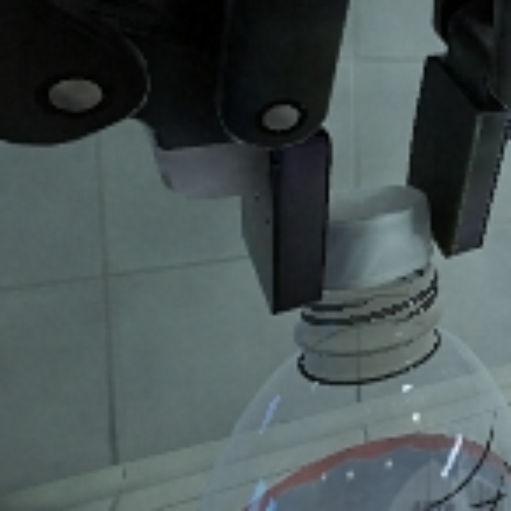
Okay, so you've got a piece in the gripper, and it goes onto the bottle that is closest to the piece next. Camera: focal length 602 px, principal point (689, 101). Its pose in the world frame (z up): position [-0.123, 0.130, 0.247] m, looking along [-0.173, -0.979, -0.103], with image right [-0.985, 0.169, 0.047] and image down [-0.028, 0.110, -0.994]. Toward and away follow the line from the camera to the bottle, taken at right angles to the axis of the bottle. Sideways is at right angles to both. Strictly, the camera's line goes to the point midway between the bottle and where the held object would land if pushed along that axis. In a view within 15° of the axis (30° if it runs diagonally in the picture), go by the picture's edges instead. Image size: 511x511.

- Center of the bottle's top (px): (371, 271)
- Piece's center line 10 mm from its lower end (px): (359, 215)
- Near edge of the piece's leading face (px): (364, 288)
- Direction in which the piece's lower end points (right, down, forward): [0.01, 0.99, 0.14]
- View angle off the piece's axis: 70 degrees
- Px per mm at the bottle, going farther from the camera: 1.7
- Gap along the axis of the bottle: 3.0 mm
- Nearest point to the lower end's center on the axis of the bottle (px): (371, 256)
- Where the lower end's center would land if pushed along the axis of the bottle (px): (364, 278)
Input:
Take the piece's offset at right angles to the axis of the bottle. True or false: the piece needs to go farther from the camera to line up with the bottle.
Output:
True
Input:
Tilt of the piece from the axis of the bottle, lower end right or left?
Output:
Right
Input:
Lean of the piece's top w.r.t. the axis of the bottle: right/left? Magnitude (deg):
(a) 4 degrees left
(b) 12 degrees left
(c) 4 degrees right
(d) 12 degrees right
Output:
a
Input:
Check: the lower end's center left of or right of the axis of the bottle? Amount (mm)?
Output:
Left, 1.3 mm
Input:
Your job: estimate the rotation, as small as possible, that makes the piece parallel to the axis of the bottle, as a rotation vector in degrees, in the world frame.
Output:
[2, -4, 0]
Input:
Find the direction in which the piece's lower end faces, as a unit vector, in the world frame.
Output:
[-0.07, -0.03, -1.00]
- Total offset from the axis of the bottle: 3.7 mm
